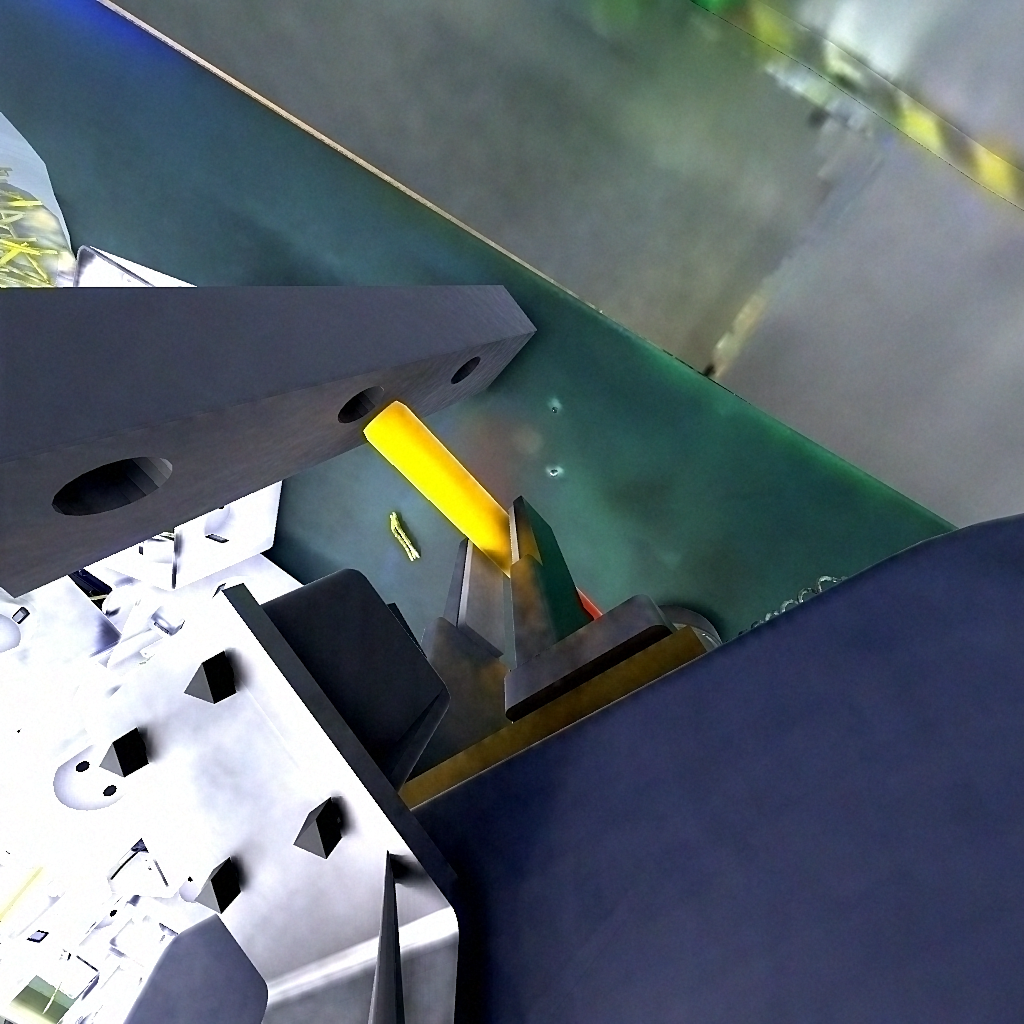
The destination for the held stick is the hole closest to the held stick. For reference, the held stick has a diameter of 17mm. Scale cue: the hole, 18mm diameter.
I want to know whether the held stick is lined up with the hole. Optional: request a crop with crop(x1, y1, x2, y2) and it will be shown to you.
crop(270, 320, 520, 570)
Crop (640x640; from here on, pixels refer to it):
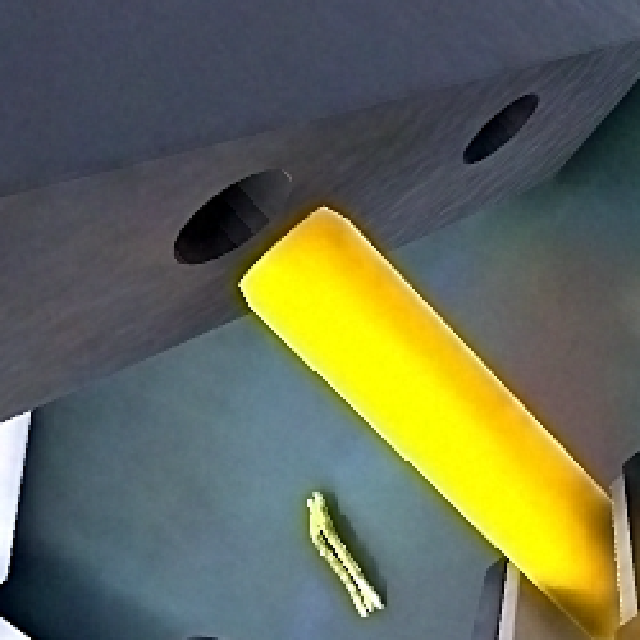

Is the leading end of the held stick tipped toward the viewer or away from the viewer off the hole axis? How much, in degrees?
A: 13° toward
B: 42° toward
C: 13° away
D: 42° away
A

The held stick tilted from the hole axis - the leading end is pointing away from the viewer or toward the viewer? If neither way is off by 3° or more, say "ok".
Toward

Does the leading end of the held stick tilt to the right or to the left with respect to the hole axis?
Left

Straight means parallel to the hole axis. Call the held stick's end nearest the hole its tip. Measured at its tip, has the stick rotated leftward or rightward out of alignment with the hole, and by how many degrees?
Leftward, 4°
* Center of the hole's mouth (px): (234, 218)
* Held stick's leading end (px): (282, 246)
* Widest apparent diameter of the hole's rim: 141 px
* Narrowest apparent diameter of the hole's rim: 55 px
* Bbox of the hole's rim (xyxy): [173, 169, 292, 264]
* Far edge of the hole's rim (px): (252, 237)
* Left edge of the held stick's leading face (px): (236, 288)
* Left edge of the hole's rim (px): (177, 261)
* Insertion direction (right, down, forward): [-0.64, -0.76, -0.11]
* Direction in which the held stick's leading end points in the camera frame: [-0.64, -0.69, -0.33]
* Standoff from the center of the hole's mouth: 6.4 mm
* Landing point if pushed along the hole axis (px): (249, 207)
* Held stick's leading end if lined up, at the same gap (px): (268, 257)
